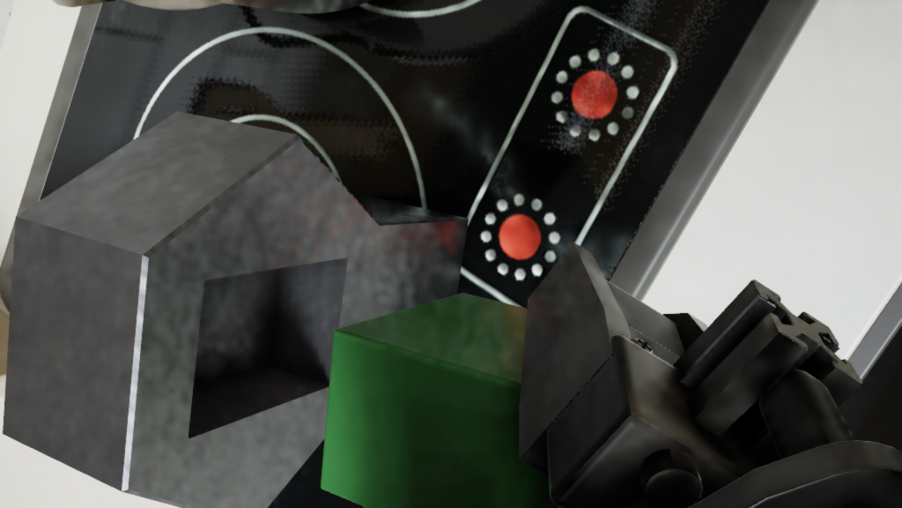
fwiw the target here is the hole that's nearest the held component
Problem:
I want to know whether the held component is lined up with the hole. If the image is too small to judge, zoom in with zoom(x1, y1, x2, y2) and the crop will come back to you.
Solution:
zoom(50, 8, 550, 508)
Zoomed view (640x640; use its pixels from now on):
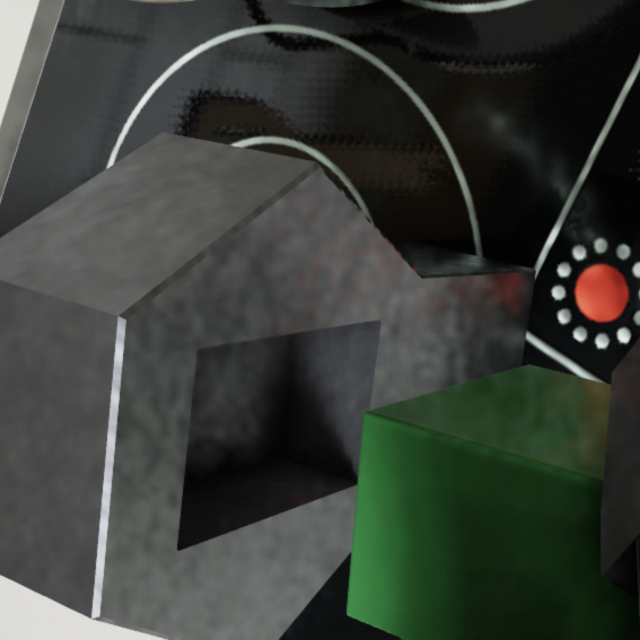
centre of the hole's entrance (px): (288, 424)
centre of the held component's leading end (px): (444, 477)
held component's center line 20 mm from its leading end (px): (578, 520)
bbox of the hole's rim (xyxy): [176, 319, 381, 551]
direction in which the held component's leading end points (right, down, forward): [-0.85, -0.19, 0.49]
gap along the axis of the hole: 23.4 mm
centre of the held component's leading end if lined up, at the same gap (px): (430, 471)
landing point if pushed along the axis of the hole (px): (305, 431)

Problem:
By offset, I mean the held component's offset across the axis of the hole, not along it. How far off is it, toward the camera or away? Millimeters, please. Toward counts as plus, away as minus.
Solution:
-4.2 mm

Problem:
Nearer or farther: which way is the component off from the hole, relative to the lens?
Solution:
Farther

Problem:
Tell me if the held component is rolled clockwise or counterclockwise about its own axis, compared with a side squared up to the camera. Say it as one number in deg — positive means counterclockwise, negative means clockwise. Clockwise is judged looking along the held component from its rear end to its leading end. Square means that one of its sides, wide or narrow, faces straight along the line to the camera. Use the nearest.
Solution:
23

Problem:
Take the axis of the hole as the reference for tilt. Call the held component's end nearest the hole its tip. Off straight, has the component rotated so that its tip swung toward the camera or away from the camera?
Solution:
Away from the camera

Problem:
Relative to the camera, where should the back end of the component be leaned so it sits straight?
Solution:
Away from the camera

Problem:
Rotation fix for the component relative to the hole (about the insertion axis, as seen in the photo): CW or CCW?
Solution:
CW

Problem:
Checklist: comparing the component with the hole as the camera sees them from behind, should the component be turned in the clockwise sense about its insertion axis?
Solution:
Yes
